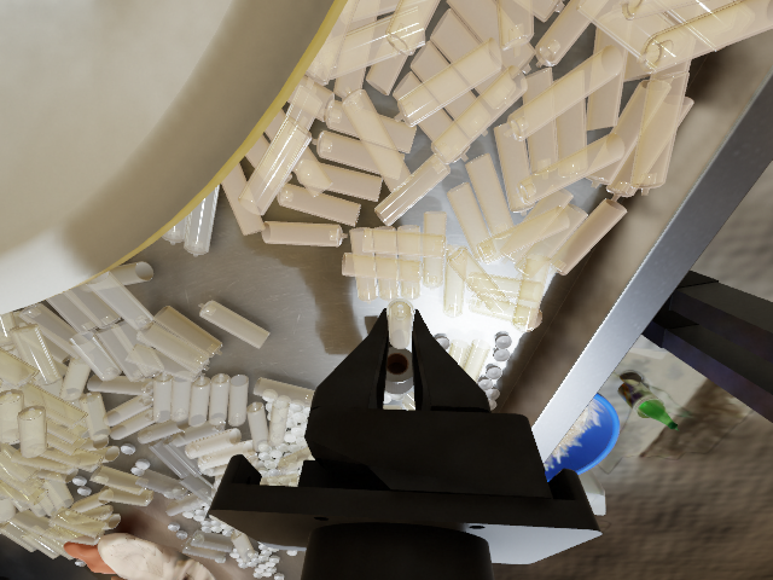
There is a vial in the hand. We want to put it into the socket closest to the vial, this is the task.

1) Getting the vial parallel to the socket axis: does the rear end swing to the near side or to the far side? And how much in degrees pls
Far side, 15.5°

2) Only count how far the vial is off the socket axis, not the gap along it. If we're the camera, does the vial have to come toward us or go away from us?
toward us

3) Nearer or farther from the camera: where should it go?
nearer

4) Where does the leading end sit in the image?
(400, 338)

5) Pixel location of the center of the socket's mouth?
(396, 363)

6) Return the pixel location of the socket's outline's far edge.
(397, 353)

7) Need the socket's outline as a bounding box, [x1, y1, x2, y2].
[386, 354, 407, 373]

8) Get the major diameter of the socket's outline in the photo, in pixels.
22 px

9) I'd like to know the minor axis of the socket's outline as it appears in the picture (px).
19 px

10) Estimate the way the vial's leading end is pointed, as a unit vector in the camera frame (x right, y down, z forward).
[0.04, 0.44, 0.90]

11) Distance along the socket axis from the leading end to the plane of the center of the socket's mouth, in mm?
22.3 mm

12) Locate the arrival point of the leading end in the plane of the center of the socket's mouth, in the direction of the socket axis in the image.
(399, 355)
